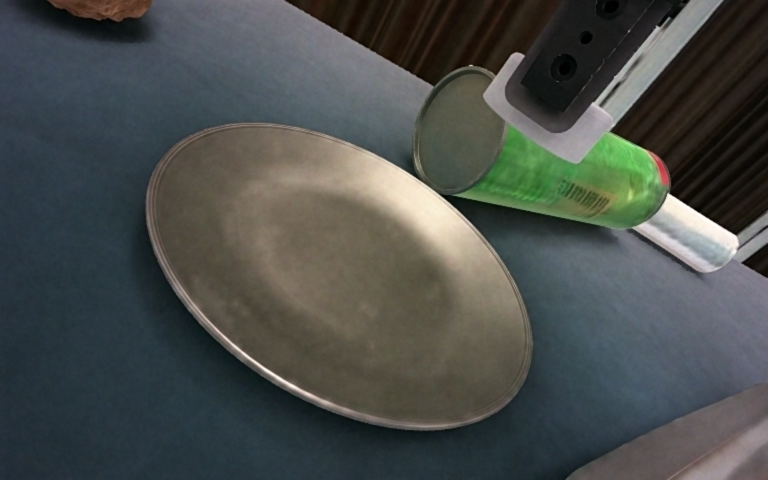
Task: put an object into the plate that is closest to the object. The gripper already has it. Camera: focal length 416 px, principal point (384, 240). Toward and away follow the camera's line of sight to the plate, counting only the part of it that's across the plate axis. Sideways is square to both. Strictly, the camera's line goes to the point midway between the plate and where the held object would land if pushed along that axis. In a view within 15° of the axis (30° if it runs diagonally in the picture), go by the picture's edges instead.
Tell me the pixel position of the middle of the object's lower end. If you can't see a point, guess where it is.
(530, 128)

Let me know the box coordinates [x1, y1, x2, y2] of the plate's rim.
[158, 125, 527, 417]

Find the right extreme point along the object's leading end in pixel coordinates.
(578, 161)

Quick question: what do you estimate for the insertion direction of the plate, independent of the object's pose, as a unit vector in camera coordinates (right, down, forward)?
[-0.47, 0.72, 0.52]

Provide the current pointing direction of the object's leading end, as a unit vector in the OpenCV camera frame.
[-0.48, 0.71, 0.52]

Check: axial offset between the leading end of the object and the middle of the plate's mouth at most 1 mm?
no

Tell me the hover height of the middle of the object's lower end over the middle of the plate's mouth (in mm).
51.4 mm

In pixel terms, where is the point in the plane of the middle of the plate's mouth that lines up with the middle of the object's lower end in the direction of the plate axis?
(448, 236)

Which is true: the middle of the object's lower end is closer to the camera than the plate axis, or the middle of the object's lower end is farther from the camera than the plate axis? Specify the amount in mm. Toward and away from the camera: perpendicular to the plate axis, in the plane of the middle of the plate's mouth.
farther, 34.0 mm

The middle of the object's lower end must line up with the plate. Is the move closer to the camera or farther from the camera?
closer

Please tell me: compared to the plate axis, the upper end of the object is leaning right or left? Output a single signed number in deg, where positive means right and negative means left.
1.1
